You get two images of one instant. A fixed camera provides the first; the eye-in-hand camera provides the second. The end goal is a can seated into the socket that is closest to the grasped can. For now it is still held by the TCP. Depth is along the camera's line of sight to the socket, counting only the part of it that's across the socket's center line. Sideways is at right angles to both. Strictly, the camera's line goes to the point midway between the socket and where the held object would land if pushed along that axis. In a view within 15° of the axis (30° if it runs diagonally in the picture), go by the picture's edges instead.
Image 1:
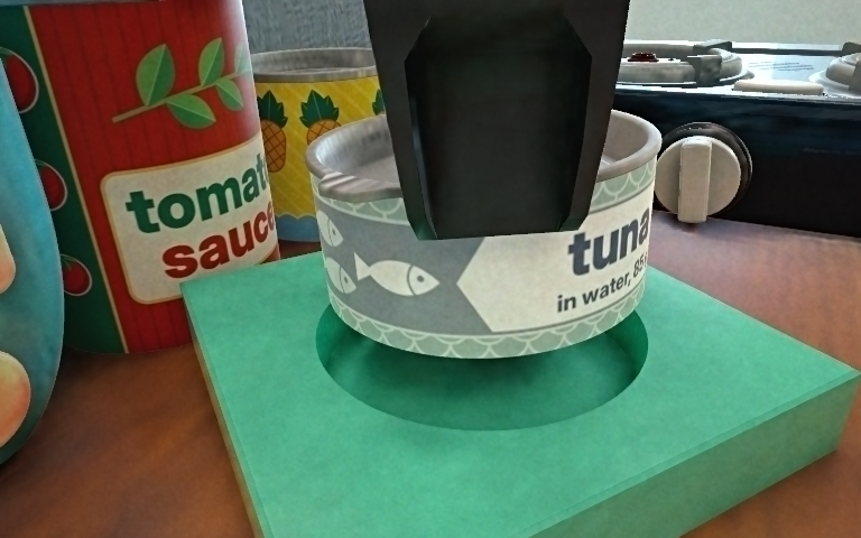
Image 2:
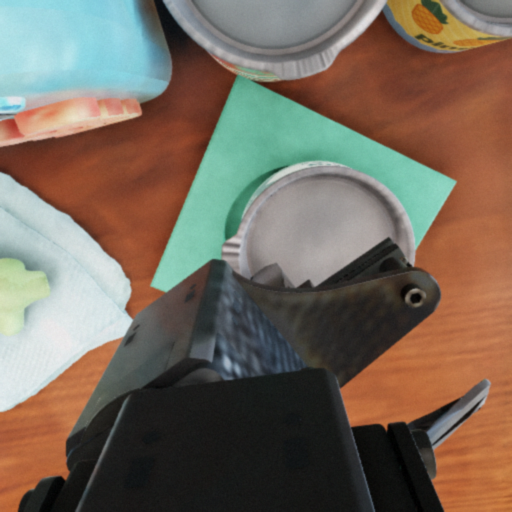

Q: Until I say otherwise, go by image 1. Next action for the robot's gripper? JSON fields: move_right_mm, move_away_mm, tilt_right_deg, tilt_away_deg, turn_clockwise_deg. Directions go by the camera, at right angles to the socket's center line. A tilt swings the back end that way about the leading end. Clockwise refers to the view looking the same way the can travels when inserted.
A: {"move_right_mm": -0.7, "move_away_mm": -7.3, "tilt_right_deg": 2, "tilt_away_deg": -1, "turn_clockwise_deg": 0}
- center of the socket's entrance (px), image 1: (478, 321)
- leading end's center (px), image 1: (482, 273)
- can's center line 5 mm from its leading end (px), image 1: (482, 252)
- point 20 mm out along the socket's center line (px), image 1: (479, 233)
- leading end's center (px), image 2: (315, 238)
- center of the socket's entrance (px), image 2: (298, 240)
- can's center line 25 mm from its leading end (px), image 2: (322, 254)
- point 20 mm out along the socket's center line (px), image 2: (302, 254)
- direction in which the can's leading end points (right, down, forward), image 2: [0.01, -0.28, 0.96]
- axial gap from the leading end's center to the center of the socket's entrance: 7.5 mm
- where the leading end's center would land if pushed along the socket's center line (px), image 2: (312, 233)
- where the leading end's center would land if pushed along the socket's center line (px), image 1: (482, 304)

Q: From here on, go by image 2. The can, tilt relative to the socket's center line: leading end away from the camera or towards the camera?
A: away

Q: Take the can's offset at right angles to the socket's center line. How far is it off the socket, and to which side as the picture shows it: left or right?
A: 7.3 mm to the right

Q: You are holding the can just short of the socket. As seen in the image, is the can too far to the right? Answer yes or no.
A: Yes
